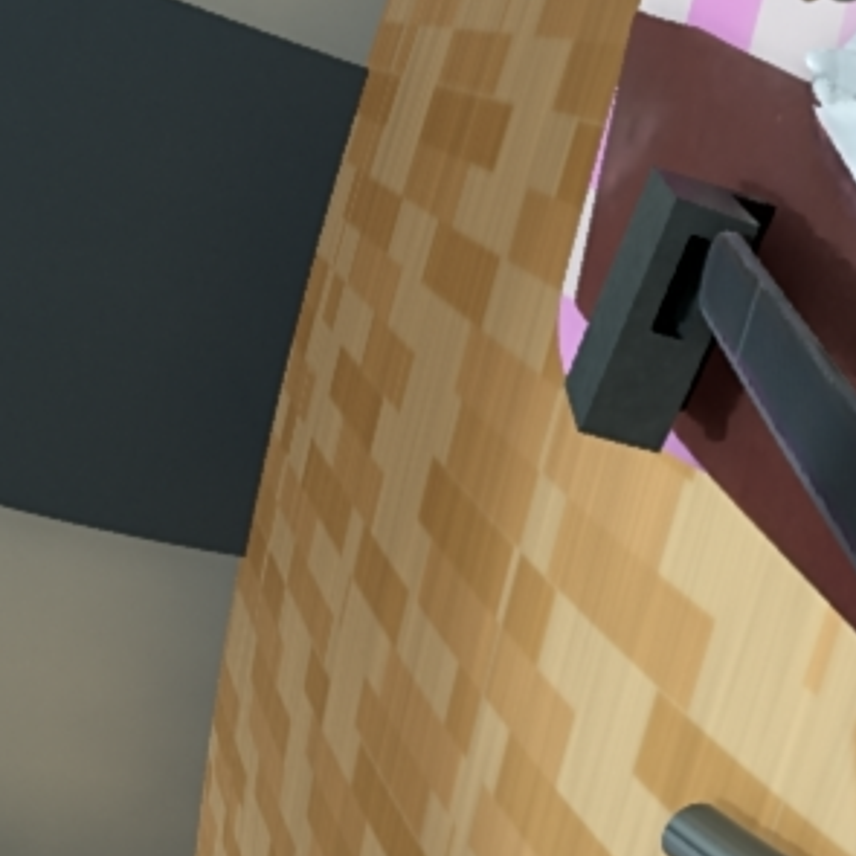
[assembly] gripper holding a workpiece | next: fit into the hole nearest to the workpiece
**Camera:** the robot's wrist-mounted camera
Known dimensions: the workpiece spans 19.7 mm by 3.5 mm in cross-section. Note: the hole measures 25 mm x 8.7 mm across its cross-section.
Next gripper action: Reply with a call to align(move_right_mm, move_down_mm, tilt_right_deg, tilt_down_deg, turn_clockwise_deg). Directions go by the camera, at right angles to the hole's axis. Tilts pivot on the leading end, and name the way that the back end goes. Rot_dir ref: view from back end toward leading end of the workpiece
align(-5.8, 6.6, -1, -5, 7)
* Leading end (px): (712, 260)
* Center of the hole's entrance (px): (687, 288)
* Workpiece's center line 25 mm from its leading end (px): (744, 310)
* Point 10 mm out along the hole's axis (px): (697, 304)
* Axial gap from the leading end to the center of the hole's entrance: 0.9 mm
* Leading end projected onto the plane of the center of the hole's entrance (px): (711, 258)
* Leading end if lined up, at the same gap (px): (688, 289)
